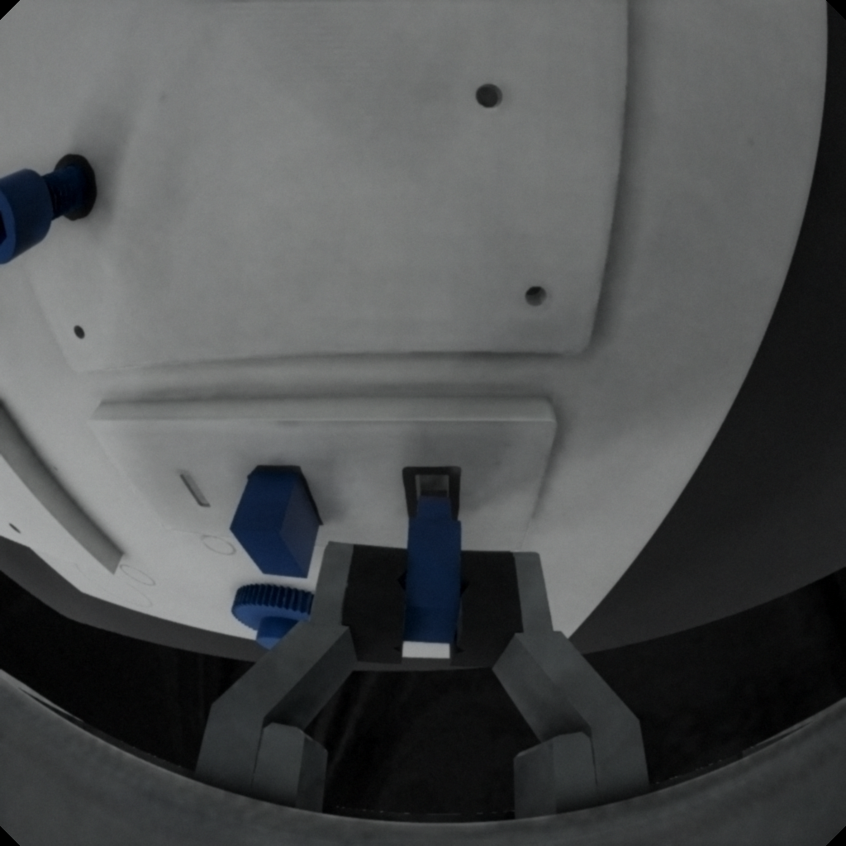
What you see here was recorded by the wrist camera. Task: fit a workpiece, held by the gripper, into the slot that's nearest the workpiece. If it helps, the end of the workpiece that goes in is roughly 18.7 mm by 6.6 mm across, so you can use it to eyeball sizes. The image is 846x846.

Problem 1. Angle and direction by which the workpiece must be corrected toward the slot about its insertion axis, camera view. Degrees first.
5.3° counterclockwise

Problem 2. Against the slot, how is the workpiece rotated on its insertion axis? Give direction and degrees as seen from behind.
Clockwise 5.3°

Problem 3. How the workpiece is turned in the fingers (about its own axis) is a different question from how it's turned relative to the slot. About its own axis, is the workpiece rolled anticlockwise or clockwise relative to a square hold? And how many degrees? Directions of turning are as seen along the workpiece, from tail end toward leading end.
Clockwise, 0.4°

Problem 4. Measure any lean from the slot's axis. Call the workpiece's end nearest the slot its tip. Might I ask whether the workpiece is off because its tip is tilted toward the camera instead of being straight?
No

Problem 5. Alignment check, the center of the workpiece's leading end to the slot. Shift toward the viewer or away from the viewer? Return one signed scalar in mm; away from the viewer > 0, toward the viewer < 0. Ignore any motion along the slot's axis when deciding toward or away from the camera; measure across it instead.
+0.3

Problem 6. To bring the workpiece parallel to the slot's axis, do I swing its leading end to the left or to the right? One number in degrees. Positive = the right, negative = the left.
+0.7
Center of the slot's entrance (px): [432, 501]
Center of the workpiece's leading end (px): [430, 531]
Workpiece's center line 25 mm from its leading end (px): [429, 619]
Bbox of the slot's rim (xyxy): [414, 474, 449, 523]
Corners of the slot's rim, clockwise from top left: [414, 474], [449, 474], [448, 523], [418, 523]
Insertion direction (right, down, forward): [0.04, -0.68, 0.73]
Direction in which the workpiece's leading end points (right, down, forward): [0.02, -0.38, 0.92]

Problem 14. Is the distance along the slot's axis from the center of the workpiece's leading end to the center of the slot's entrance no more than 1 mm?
No
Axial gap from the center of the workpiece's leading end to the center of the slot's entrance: 8.6 mm
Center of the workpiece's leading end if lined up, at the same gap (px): [431, 532]
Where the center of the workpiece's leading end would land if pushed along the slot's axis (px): [431, 500]
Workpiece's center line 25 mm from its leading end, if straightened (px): [427, 641]
